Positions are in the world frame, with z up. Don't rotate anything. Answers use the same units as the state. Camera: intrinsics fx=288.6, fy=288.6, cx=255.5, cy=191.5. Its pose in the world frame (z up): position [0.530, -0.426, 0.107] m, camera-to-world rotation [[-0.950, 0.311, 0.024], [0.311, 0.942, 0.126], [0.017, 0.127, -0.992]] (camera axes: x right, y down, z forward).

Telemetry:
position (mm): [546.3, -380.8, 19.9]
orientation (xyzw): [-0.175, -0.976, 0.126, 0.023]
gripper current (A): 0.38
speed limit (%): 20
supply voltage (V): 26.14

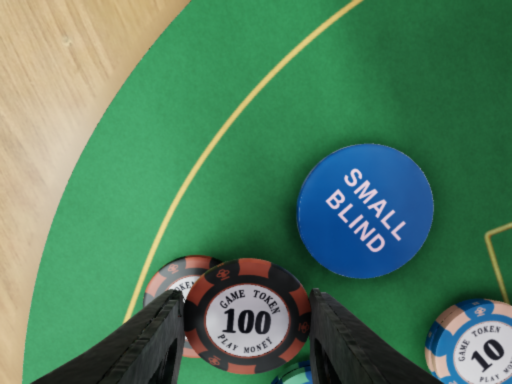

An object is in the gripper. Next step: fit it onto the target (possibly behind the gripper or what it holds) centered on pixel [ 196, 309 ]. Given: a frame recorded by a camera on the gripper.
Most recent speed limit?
20%
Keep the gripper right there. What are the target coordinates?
[546.3, -380.8, 19.9]
